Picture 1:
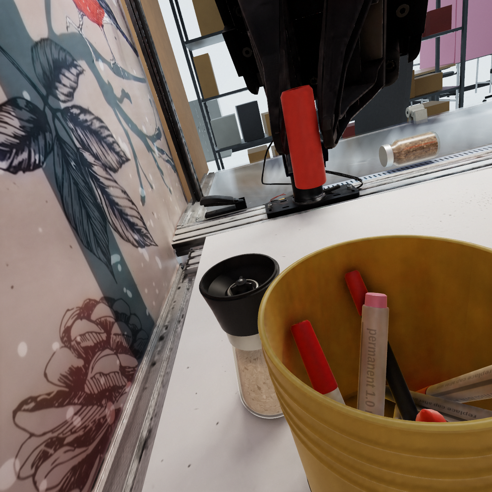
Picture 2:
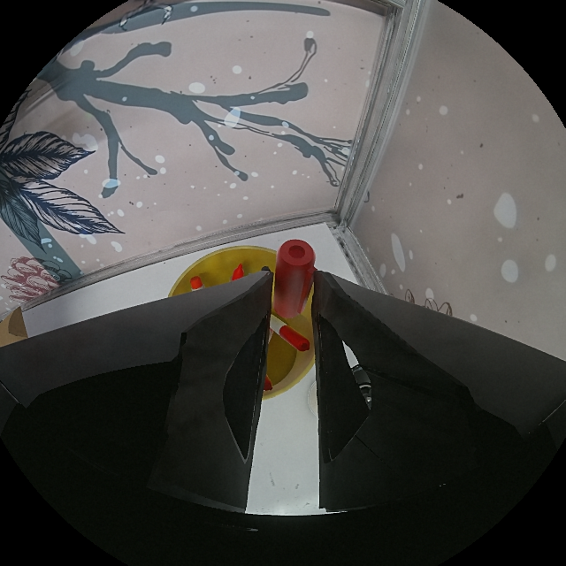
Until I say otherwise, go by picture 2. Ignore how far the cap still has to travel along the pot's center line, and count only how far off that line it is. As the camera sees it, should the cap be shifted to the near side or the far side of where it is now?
the far side
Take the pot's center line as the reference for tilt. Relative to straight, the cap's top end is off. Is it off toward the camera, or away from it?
away
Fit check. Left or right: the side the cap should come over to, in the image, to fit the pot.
Left
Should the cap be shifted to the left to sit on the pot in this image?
Yes
